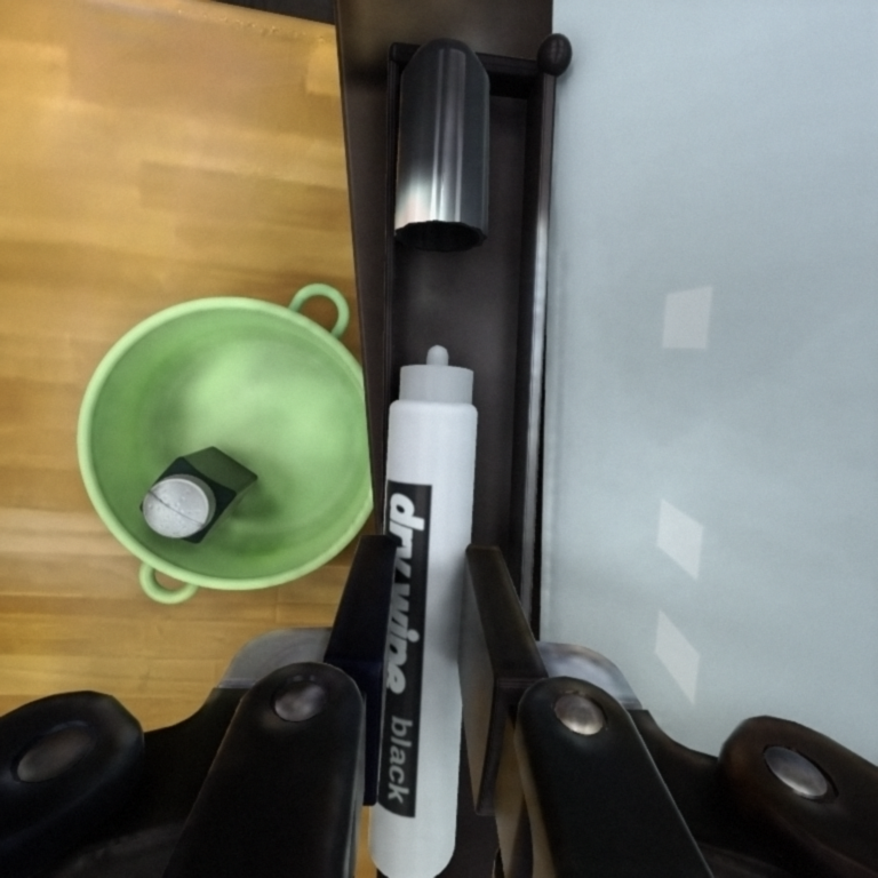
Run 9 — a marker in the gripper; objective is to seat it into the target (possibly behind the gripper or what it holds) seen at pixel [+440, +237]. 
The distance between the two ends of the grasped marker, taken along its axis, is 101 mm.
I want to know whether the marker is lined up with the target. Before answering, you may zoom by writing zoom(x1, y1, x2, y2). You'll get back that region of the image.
zoom(170, 160, 690, 680)
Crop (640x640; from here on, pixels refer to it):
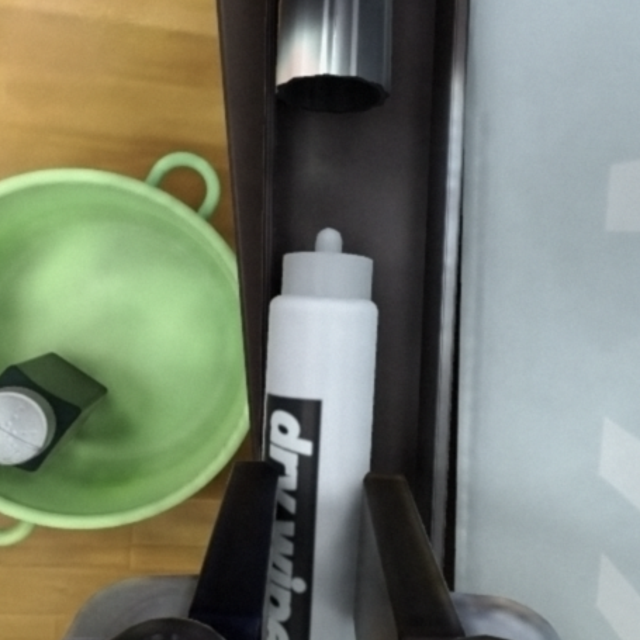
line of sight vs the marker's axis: 79 degrees
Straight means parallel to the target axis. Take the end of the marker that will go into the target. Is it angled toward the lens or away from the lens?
Away from the lens
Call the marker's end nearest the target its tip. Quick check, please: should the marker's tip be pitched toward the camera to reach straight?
Yes
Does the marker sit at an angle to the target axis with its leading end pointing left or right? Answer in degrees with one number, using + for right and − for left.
+1
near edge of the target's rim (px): x=332, y=76
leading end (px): x=329, y=228
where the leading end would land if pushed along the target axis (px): x=334, y=91
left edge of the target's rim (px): x=283, y=93
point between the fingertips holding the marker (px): x=314, y=523
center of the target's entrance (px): x=332, y=95
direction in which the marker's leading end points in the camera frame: [0.05, -1.00, -0.01]
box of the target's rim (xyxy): [283, 76, 381, 111]
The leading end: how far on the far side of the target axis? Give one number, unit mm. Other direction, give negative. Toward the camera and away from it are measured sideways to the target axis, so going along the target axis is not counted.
-1.8
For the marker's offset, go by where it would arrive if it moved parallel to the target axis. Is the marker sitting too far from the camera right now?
No
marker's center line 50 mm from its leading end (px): x=313, y=535
